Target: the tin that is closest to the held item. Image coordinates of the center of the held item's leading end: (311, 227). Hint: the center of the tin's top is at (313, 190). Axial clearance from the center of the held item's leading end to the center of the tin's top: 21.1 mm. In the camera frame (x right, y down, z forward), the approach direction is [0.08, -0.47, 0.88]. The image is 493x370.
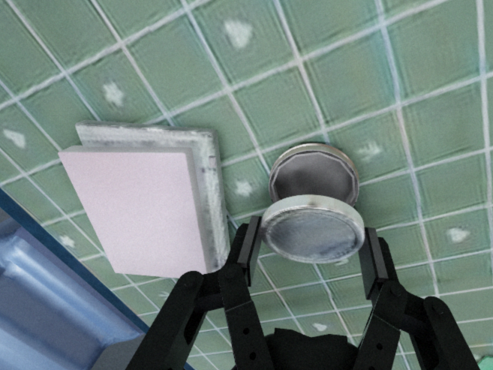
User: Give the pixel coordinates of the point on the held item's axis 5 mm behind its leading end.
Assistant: (311, 234)
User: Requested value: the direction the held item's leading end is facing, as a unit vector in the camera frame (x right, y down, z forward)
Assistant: [0.08, -0.68, 0.73]
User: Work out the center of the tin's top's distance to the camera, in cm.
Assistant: 17.6 cm
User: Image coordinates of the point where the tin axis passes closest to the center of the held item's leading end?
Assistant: (312, 209)
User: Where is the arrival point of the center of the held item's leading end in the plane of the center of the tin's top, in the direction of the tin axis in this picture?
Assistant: (312, 207)
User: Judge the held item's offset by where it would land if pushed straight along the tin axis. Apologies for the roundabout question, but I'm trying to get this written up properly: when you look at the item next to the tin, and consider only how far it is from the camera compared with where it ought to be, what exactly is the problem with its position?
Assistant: It's too far from the camera
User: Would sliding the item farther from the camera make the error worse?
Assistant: Yes
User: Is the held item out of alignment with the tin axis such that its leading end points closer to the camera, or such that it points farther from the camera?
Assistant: closer
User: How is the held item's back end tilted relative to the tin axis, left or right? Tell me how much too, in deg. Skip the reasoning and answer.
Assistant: 0°
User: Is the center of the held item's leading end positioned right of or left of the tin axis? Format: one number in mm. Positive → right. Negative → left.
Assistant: 0.0
